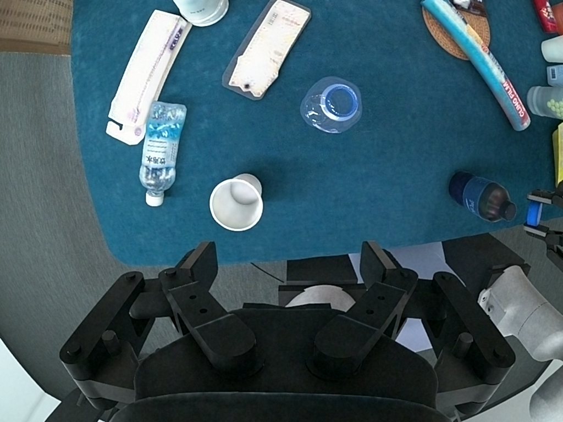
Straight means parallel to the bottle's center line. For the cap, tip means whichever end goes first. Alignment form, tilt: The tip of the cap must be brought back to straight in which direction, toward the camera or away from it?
The tip must be brought back 22° away from the camera.
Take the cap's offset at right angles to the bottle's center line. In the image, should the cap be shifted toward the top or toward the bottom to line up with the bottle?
Toward the bottom
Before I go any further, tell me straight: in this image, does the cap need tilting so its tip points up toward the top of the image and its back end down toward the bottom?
Yes
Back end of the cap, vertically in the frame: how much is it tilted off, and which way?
12°, up
